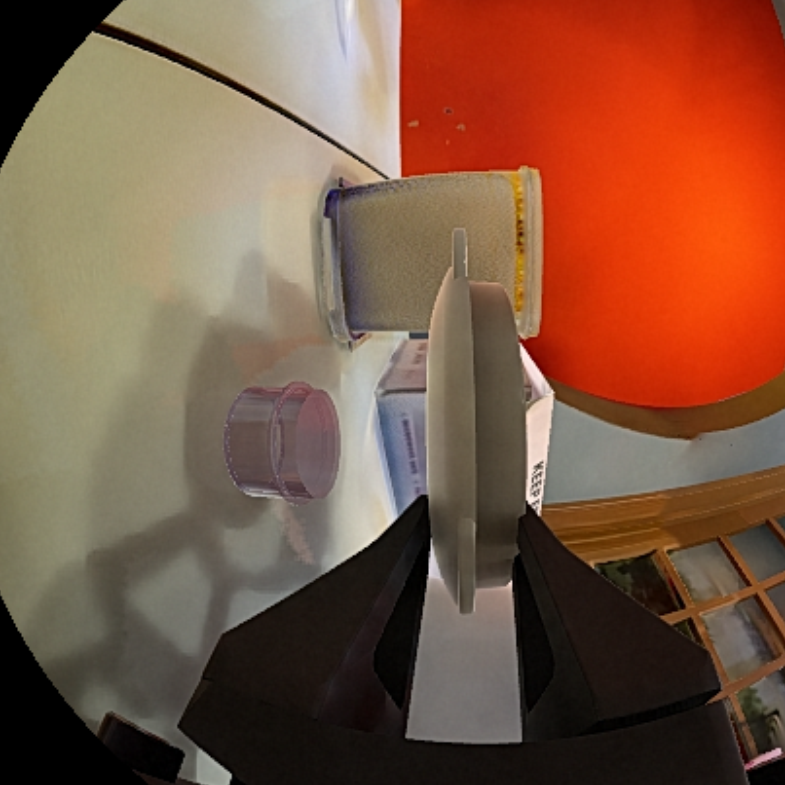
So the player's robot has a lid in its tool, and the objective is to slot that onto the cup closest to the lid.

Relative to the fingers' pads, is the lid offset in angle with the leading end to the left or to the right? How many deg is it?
85° left

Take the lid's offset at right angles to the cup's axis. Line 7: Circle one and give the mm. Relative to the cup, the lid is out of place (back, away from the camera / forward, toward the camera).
Back, away from the camera, 27.1 mm

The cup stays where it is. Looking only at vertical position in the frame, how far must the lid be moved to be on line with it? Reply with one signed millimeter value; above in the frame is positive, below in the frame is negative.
-3.5 mm

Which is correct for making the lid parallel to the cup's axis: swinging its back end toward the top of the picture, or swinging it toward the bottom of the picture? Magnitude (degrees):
0°

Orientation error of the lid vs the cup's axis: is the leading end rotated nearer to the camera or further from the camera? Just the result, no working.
Nearer
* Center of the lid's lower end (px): [434, 435]
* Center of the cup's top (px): [321, 444]
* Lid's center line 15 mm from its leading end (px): [470, 435]
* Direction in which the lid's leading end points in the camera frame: [-1.00, 0.01, -0.05]
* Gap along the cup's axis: 38.9 mm
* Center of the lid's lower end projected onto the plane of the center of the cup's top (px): [346, 435]
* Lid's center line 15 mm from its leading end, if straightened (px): [470, 435]
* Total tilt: 3°
